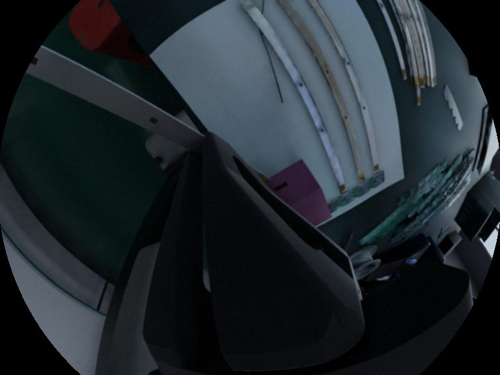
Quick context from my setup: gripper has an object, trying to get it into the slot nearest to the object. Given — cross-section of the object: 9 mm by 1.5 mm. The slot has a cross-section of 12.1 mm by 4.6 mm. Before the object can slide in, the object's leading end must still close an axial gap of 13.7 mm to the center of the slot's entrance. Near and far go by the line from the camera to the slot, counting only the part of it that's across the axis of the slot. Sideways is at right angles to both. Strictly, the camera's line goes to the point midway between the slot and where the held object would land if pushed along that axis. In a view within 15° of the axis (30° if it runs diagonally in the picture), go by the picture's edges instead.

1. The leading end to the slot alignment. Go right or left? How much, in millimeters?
right, 6.7 mm
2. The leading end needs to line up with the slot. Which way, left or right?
right
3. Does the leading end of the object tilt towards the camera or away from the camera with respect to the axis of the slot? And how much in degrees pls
away, 19°
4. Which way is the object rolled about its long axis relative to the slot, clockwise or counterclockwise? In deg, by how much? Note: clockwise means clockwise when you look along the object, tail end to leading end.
Hard to tell from this view: probably between 9° clockwise and 19° counterclockwise. I'd look again from closer, or from another side.
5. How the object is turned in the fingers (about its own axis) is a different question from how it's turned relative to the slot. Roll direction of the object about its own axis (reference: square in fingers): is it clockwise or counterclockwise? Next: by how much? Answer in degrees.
Unclear from this view: probably between 5° clockwise and 23° counterclockwise. I'd look again from closer, or from another side.
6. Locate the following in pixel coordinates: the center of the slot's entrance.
(280, 186)
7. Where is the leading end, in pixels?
(265, 181)
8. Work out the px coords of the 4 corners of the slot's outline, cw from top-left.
(273, 188), (285, 181), (287, 185), (274, 192)
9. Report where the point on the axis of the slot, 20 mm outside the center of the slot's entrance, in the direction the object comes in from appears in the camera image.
(269, 172)
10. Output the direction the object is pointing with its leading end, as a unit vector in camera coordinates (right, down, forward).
[0.49, 0.21, 0.85]
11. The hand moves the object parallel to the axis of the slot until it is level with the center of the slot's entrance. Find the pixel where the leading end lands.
(273, 191)
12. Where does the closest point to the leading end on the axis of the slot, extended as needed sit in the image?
(273, 177)
